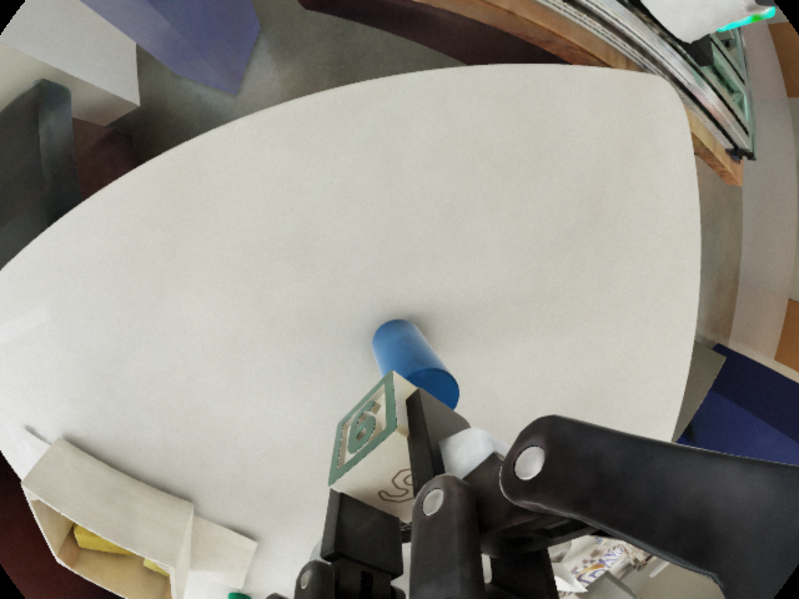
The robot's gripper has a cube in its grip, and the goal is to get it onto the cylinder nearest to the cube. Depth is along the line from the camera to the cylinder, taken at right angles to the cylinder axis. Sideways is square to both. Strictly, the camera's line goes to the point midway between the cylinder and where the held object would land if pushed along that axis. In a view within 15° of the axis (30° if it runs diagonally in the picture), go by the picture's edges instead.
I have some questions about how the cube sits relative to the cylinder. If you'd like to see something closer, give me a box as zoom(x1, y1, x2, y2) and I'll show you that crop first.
zoom(280, 260, 540, 520)
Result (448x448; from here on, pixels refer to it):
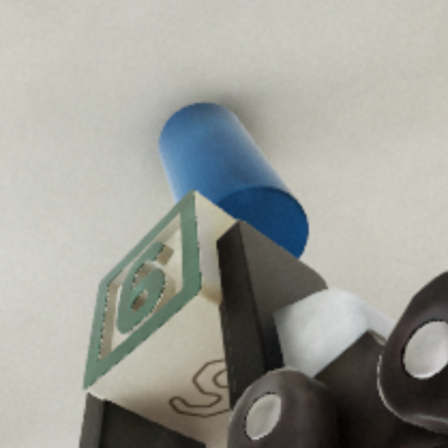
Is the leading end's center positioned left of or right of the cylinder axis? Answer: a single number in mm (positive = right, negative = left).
-13.0
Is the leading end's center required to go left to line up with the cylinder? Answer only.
no
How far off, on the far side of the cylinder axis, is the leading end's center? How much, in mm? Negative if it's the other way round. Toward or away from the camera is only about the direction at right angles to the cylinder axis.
-8.5
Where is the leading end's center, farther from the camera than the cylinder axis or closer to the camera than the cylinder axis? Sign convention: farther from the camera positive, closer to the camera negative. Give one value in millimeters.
-8.5
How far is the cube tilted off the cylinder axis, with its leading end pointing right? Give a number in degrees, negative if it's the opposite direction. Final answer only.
8
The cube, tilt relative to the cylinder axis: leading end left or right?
right
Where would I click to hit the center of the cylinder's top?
(252, 242)
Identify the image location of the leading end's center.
(201, 276)
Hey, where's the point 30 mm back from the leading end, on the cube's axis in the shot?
(212, 385)
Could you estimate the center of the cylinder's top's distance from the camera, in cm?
13.4 cm
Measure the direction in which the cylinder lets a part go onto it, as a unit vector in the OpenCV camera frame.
[-0.21, -0.27, 0.94]
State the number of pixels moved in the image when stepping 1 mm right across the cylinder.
4.3
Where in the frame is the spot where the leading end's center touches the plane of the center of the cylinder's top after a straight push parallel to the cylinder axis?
(187, 238)
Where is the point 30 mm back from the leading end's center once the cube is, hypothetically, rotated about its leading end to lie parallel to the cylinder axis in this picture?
(239, 380)
